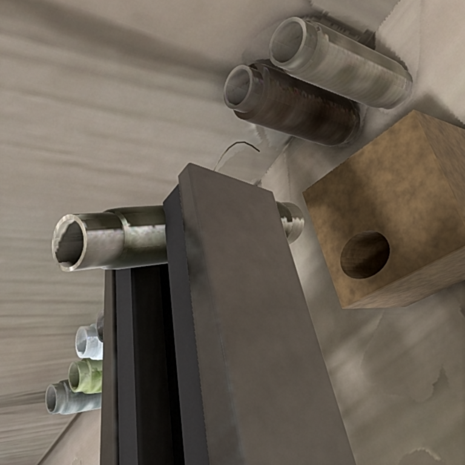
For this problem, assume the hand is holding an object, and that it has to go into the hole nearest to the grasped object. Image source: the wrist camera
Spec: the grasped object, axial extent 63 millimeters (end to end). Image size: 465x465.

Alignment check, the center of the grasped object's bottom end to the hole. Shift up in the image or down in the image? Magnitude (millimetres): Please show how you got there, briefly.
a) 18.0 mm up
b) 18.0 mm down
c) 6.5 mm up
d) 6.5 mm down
Leading end at (283, 224), hole at (363, 255)
Gap along the axis ≈ 28.6 mm
Pushed straight in, it lands at (349, 232)
Its miss has a component of 21.5 px up in the image
Scale that way ≈ 3.33 px/mm
Offset = 21.5 / 3.33 = 6.5 mm
Final answer: d
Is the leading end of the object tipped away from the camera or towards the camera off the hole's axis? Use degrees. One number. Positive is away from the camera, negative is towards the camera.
4
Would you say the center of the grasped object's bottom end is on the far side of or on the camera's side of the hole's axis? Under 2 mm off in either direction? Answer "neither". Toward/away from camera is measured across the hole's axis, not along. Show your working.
Leading end at (283, 224), hole at (363, 255)
Gap along the axis ≈ 28.6 mm
Pushed straight in, it lands at (349, 232)
Its miss has a component of 16.3 px away from the camera
Scale that way ≈ 2.71 px/mm
Offset = 16.3 / 2.71 = 6.0 mm
Final answer: far side
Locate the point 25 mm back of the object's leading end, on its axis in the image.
(214, 231)
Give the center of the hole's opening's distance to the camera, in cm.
16.6 cm
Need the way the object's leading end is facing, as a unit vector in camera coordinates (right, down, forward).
[0.72, -0.07, 0.69]
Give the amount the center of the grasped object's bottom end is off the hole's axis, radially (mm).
8.8
